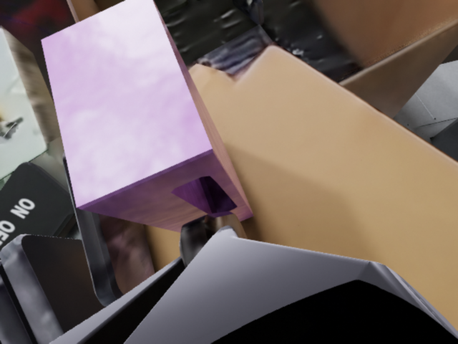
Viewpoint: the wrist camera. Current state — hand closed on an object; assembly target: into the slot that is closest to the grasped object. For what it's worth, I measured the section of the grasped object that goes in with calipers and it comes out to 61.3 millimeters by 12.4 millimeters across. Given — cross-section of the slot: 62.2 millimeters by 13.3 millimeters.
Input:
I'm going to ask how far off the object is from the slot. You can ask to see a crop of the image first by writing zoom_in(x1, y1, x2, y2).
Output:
zoom_in(100, 120, 260, 280)
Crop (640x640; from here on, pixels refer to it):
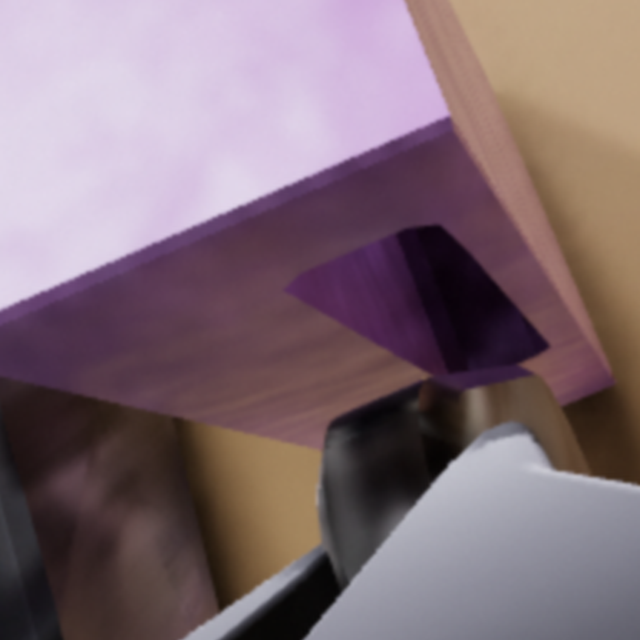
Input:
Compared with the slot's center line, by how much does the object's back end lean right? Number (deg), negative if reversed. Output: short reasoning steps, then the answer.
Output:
Leading end at (441, 384)
10 mm back along its center line: (482, 482)
If it were straight, that would be at (478, 483)
The difference has a component of 3.6 px right
At about 10.77 px/mm, that's 3.6 / 10.77 = 0.3 mm
Its back end leans asin(0.3 / 10) = 2° that way, so its leading end points left
Final answer: 2
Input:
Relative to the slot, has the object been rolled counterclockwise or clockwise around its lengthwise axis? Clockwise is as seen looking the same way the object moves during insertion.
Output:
Counterclockwise
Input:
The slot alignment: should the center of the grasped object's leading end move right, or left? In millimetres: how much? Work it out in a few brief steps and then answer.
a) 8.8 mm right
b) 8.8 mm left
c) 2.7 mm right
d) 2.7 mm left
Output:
Leading end at (441, 384), slot at (449, 325)
Gap along the axis ≈ 5.6 mm
Pushed straight in, it lands at (421, 331)
Its miss has a component of 27.6 px left
Scale that way ≈ 10.27 px/mm
Offset = 27.6 / 10.27 = 2.7 mm
Final answer: c
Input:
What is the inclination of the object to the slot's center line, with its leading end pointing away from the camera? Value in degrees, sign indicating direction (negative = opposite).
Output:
-9
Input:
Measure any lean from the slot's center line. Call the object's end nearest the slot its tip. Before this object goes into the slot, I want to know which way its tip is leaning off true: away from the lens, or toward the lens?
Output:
Toward the lens
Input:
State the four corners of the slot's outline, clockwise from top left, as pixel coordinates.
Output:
(273, 284), (439, 213), (553, 349), (455, 390)
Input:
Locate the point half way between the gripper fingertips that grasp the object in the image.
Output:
(461, 543)
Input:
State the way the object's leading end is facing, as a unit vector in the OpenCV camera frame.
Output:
[-0.39, -0.91, 0.16]
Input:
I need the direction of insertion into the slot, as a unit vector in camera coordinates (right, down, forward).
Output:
[-0.36, -0.88, 0.32]
